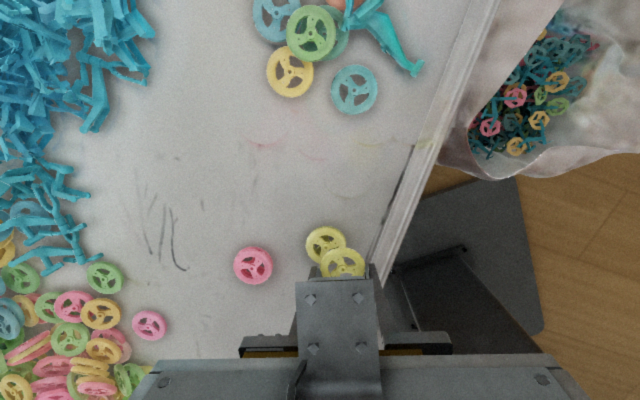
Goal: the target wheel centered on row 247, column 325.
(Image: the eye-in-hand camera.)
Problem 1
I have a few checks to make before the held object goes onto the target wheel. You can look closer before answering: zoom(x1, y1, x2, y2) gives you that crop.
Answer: zoom(250, 170, 390, 310)
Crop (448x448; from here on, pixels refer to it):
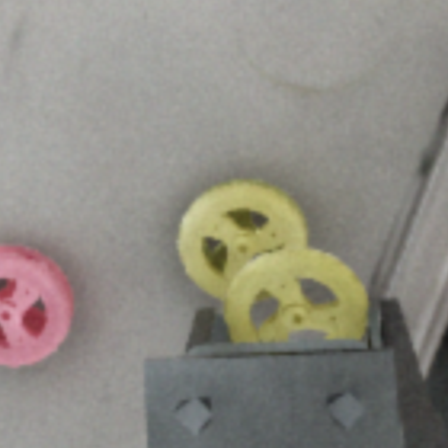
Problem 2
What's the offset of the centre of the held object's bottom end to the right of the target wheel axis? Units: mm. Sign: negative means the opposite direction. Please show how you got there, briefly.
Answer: Leading end at (295, 305), target wheel at (242, 249)
Gap along the axis ≈ 20.7 mm
Pushed straight on, it lands at (292, 258)
Its miss has a component of 50.4 px to the right
Scale that way ≈ 4.27 px/mm
Offset = 50.4 / 4.27 = 11.8 mm
Final answer: +11.8
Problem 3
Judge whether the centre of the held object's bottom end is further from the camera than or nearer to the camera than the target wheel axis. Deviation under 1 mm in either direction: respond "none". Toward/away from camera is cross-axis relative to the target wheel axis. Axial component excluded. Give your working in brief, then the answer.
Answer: Leading end at (295, 305), target wheel at (242, 249)
Gap along the axis ≈ 20.7 mm
Pushed straight on, it lands at (292, 258)
Its miss has a component of 9.7 px further from the camera
Scale that way ≈ 3.83 px/mm
Offset = 9.7 / 3.83 = 2.5 mm
Final answer: Further
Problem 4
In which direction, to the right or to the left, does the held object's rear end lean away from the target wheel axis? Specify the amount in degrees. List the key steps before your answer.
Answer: Leading end at (295, 305)
10 mm back along its center line: (297, 334)
If it were straight, that would be at (297, 330)
The difference has a component of 0.4 px to the right
At about 4.94 px/mm, that's 0.4 / 4.94 = 0.1 mm
Its rear end leans asin(0.1 / 10) = 1° that way, so its leading end points to the left
Final answer: 1° right
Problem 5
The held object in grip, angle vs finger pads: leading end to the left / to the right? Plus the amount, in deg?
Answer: Unclear from this view: somewhere between 10° left and 22° right. I'd look again from closer, or from another side.
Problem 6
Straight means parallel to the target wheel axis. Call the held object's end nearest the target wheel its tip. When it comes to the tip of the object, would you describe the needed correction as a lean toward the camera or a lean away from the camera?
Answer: Away
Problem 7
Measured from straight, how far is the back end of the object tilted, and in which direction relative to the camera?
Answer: 5°, away from the camera
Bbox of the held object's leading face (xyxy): [225, 244, 365, 362]
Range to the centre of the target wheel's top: 21.6 cm
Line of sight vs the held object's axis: 36°
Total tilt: 5°
